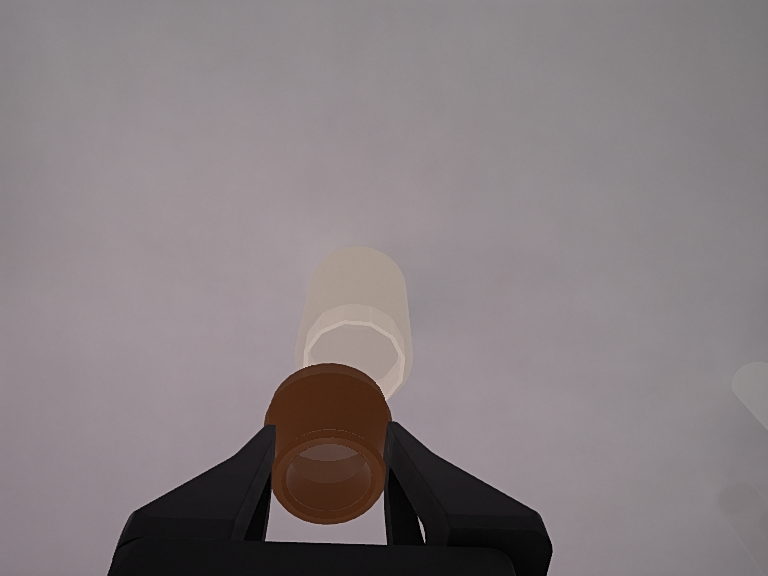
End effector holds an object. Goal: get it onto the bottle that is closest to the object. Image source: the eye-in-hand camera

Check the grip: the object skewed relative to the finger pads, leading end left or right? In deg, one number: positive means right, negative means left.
-0.6

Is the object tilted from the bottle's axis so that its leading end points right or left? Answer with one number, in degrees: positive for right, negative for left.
-3.8

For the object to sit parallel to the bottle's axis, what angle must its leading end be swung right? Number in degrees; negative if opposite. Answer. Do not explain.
3.8

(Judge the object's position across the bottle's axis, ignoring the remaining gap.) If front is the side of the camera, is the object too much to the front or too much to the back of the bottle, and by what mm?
Too much to the back, 12.5 mm.

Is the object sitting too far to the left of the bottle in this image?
Yes

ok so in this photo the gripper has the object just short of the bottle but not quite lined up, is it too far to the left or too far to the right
too far to the left

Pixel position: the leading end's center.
(328,413)

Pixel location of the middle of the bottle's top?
(353,366)

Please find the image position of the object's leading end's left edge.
(269,411)

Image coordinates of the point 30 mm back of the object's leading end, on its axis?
(328,473)

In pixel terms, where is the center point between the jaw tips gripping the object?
(330,440)

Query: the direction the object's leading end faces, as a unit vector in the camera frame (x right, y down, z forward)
[-0.08, -0.41, 0.91]

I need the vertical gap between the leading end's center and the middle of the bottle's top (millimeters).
10.5 mm

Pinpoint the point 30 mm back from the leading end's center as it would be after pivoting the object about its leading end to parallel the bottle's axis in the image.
(322,472)

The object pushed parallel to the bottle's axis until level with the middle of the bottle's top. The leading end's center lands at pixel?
(330,396)
